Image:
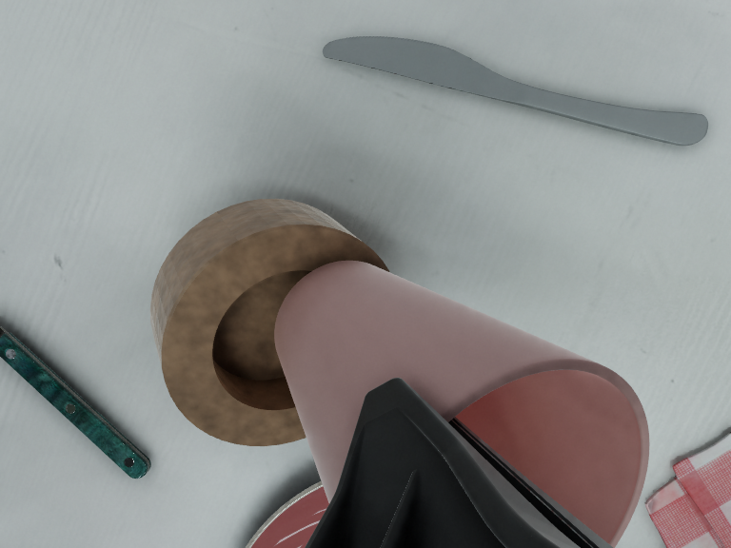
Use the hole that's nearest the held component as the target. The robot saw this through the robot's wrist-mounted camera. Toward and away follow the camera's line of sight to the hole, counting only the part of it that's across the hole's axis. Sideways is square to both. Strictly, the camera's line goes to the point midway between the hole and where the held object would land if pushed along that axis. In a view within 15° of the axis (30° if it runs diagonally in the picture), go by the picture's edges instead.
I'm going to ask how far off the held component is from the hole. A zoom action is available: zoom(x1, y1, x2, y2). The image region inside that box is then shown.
zoom(150, 190, 500, 540)
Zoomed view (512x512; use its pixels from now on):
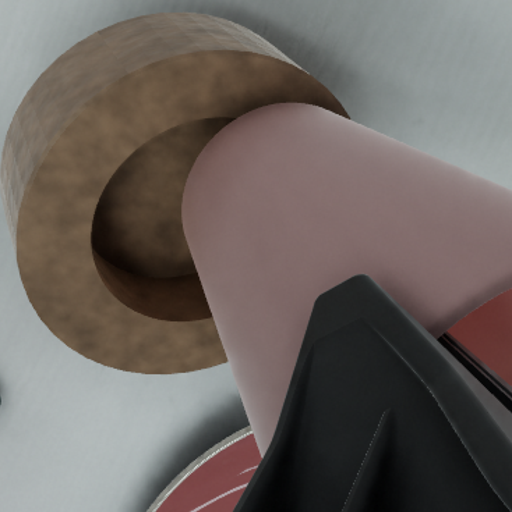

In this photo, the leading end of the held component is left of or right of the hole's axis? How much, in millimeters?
right, 22 mm

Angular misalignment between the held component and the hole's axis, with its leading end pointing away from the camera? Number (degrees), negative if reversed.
4

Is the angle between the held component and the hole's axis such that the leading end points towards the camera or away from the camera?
away
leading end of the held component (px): (278, 196)
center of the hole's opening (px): (207, 223)
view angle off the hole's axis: 34°
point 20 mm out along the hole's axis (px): (229, 256)
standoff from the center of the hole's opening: 4 mm
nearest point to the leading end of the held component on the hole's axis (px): (211, 230)
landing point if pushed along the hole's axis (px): (273, 190)
